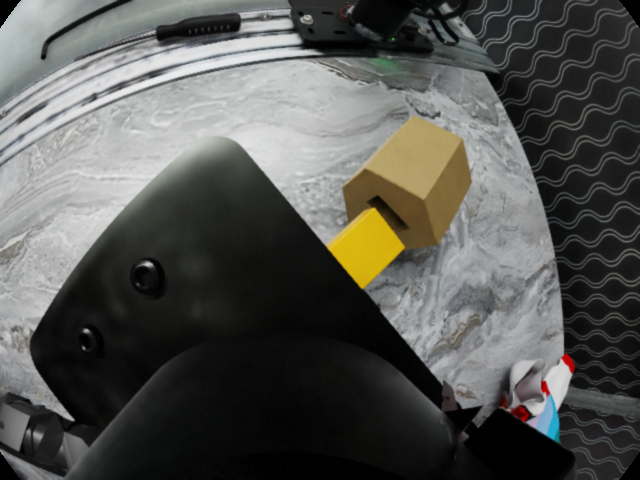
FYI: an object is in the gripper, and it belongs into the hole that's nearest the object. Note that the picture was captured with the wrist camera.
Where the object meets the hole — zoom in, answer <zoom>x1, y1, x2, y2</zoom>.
<zoom>330, 120, 480, 270</zoom>
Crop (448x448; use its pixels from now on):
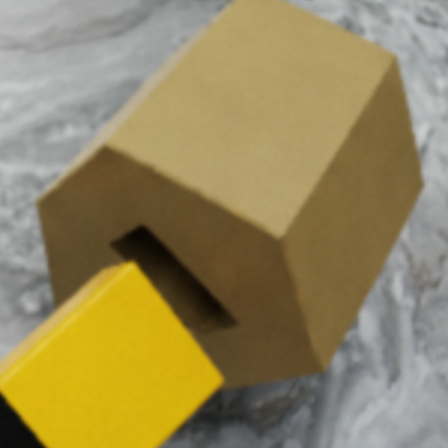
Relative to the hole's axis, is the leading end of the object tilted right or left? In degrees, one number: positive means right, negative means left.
9
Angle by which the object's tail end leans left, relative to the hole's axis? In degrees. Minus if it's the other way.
9
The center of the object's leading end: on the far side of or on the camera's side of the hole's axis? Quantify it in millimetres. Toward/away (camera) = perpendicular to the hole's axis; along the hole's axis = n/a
16.2 mm to the camera's side
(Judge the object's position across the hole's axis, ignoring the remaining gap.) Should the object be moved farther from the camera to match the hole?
Yes
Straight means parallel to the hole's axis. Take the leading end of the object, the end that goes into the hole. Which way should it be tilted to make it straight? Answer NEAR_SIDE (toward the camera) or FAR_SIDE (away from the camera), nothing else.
FAR_SIDE
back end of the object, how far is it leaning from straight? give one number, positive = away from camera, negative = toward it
+7°
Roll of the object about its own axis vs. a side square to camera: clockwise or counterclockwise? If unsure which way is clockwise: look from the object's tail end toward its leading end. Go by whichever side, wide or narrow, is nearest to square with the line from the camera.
Clockwise
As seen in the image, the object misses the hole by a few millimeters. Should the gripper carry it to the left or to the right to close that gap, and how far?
To the left, 3.3 mm
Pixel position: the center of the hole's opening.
(173, 283)
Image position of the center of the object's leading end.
(164, 322)
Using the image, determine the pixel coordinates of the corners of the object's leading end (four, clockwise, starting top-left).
(103, 267), (133, 258), (228, 381), (191, 379)
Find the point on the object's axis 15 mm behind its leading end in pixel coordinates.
(106, 377)
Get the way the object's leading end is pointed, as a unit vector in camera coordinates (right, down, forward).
[0.74, -0.66, 0.14]
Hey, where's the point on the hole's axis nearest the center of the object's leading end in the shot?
(128, 342)
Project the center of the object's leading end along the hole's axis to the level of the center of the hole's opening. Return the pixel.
(211, 258)
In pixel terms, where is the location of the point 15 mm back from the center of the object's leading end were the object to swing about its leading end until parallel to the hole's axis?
(118, 384)
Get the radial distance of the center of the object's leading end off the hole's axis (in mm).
16.6
